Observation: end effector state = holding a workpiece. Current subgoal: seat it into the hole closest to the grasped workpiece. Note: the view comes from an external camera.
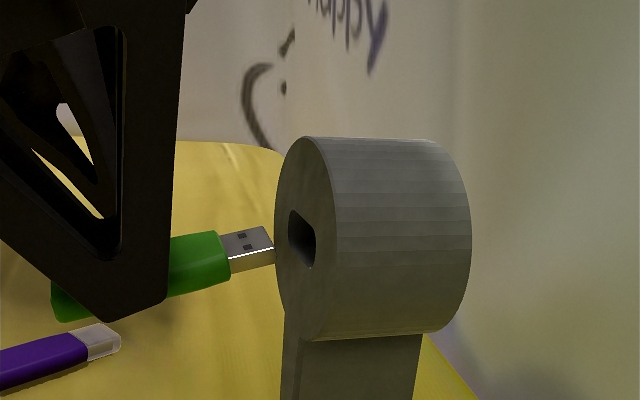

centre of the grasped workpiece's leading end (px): (270, 243)
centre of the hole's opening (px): (301, 237)
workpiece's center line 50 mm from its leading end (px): (55, 294)
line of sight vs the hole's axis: 72°
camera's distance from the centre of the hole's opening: 16.8 cm
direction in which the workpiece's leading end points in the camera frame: [0.95, -0.21, 0.25]
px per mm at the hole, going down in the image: 4.3
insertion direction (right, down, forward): [0.94, 0.00, 0.34]
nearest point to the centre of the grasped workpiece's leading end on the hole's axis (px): (280, 238)
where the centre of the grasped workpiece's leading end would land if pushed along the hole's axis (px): (290, 243)
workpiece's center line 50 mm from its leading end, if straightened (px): (48, 248)
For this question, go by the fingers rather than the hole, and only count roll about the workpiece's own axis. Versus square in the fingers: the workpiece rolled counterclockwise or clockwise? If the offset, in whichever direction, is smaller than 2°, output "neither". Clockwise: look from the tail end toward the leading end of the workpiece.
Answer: clockwise
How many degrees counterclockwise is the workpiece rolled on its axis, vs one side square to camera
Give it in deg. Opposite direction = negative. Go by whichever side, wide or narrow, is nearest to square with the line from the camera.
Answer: -31
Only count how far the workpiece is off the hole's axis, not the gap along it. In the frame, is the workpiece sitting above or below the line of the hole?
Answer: Below
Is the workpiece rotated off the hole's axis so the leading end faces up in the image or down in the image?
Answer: up
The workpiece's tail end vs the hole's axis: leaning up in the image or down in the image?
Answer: down
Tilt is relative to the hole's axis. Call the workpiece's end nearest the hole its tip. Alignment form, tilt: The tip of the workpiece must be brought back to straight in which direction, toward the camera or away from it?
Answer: The tip must be brought back 6° away from the camera.
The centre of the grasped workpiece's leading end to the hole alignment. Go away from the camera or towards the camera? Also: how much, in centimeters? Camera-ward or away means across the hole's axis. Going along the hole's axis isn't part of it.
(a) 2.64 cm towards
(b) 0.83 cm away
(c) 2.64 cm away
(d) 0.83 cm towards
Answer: d
